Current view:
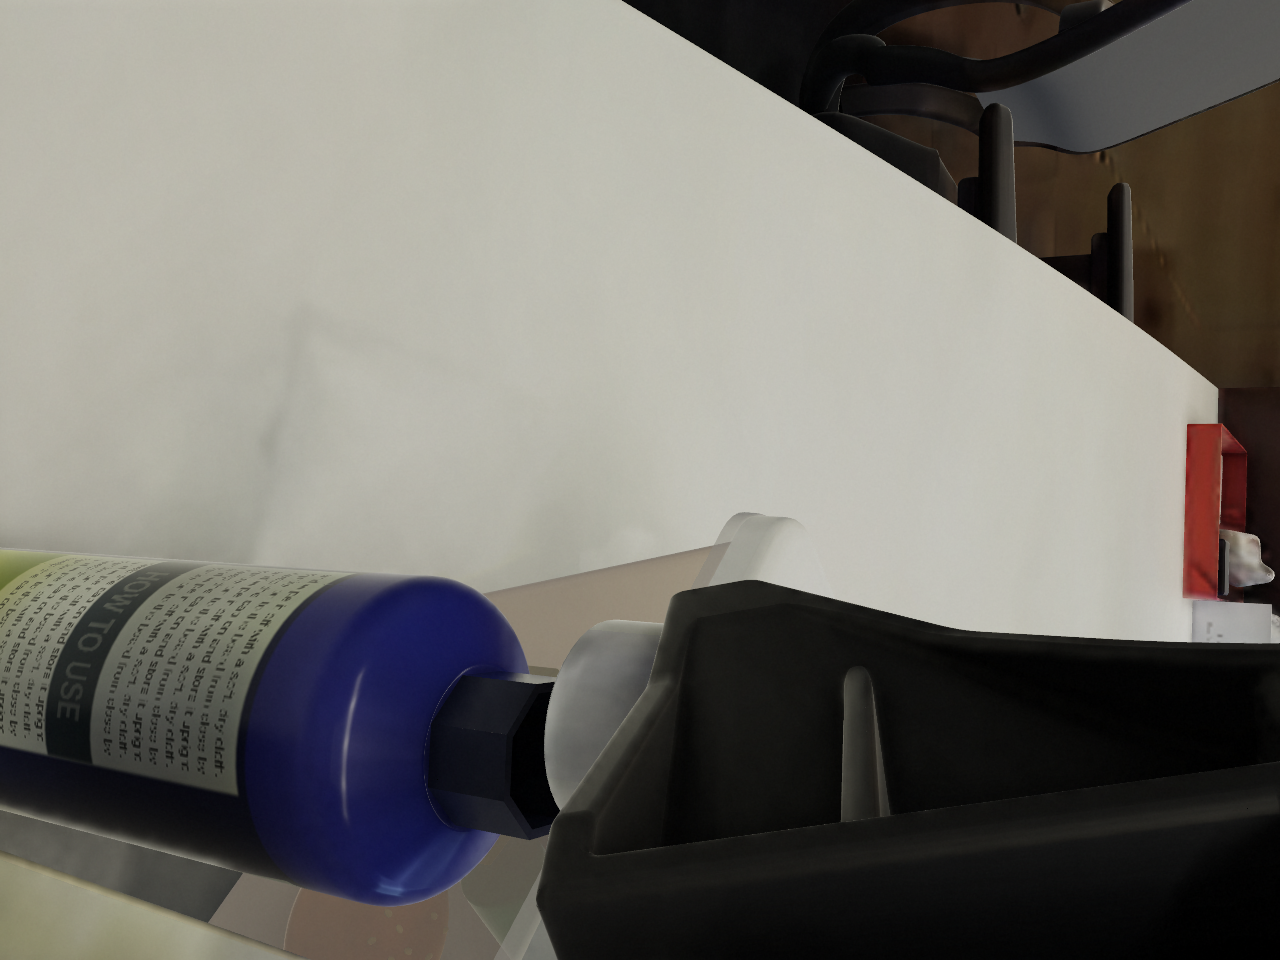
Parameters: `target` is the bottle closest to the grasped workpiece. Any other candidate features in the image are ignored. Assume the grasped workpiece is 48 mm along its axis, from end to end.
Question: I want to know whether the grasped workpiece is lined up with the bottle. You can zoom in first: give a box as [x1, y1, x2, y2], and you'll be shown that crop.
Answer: [390, 480, 790, 880]
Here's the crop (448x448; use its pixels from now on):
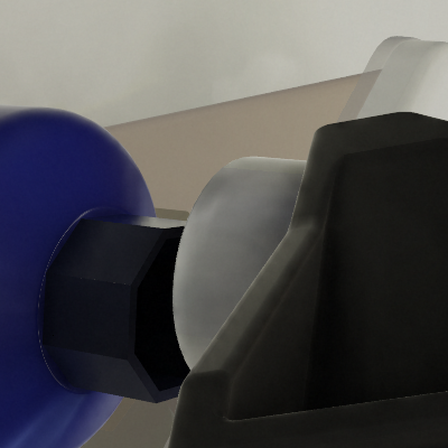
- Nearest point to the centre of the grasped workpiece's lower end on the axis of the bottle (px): (246, 322)

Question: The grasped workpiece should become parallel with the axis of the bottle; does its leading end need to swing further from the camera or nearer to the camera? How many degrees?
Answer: 0 degrees
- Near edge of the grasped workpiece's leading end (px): (173, 260)
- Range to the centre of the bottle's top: 18.6 cm

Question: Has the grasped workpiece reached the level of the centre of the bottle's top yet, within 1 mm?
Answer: No
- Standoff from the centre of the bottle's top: 10 mm
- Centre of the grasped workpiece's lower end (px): (238, 272)

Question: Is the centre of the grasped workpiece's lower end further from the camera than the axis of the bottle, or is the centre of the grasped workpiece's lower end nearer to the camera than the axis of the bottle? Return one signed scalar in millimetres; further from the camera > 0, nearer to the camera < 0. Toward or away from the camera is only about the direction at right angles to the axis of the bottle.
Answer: -4

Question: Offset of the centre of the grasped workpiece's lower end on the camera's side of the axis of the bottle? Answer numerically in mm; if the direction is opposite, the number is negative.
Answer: 4
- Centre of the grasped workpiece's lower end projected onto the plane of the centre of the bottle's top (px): (172, 263)

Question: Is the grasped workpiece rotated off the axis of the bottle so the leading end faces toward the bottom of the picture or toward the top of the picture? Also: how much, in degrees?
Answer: 0 degrees

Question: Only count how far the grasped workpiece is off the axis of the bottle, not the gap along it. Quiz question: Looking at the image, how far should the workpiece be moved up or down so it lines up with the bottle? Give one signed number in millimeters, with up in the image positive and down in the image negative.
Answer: -6 mm

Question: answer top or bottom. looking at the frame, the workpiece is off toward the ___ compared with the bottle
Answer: top
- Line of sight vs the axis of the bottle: 55 degrees
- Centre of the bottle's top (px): (181, 312)
